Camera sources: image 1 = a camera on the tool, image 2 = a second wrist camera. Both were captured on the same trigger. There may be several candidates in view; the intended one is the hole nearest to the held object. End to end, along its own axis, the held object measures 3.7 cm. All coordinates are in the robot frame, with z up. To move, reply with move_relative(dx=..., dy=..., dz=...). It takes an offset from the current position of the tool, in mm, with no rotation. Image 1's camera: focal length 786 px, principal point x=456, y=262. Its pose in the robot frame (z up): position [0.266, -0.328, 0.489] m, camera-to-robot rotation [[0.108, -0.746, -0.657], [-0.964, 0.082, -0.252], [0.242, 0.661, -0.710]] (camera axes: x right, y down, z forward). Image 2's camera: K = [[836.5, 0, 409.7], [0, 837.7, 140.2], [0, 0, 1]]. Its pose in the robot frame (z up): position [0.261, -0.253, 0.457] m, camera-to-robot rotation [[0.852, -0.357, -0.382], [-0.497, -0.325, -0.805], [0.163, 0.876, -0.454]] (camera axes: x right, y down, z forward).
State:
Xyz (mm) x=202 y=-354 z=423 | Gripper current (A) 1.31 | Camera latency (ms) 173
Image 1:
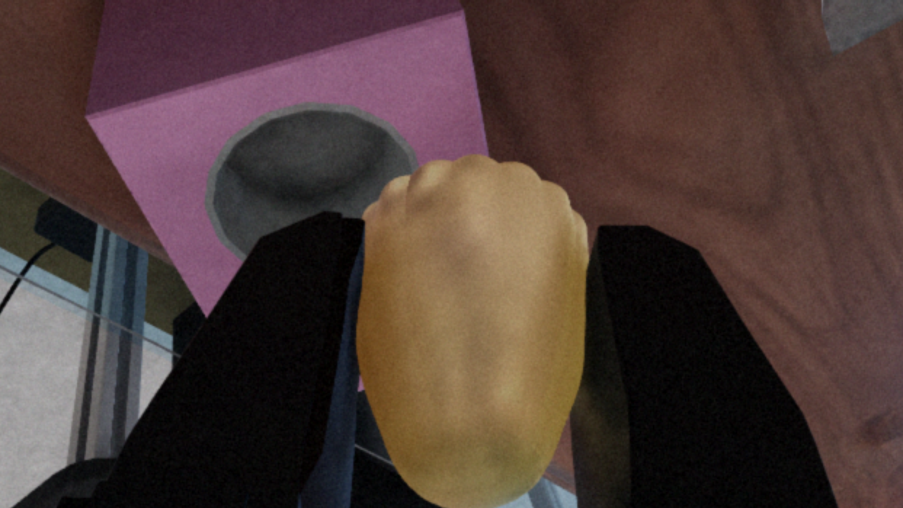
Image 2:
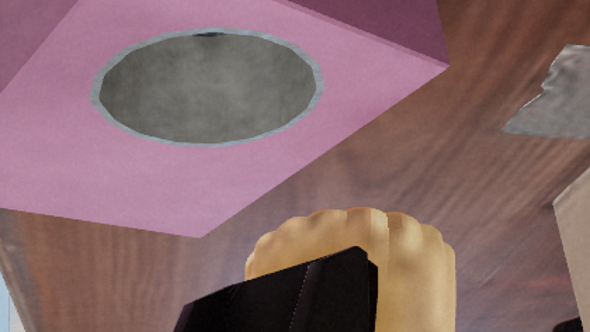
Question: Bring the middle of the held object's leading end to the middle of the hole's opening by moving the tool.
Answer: move_relative(dx=-10, dy=17, dz=-27)

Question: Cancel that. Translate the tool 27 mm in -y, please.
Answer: move_relative(dx=0, dy=-27, dz=0)
